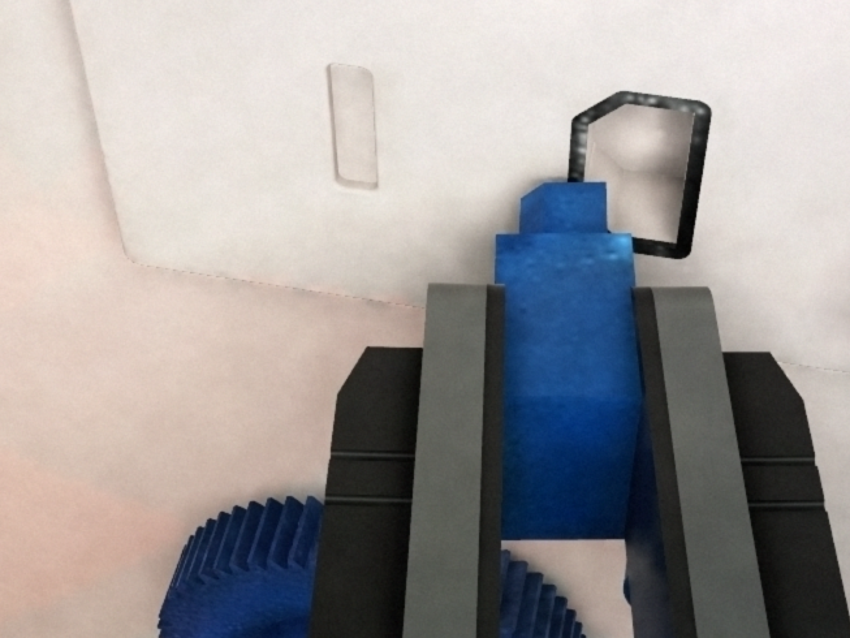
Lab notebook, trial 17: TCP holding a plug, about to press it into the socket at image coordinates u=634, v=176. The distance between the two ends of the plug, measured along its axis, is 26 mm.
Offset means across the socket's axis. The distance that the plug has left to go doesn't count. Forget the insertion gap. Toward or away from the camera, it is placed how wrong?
Too far away from the camera

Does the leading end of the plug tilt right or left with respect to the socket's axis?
Left

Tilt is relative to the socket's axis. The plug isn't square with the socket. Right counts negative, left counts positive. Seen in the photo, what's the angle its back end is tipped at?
-10°
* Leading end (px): (559, 241)
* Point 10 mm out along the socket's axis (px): (622, 253)
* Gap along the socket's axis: 2.6 mm
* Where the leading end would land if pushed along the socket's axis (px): (563, 222)
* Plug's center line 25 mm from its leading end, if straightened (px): (516, 455)
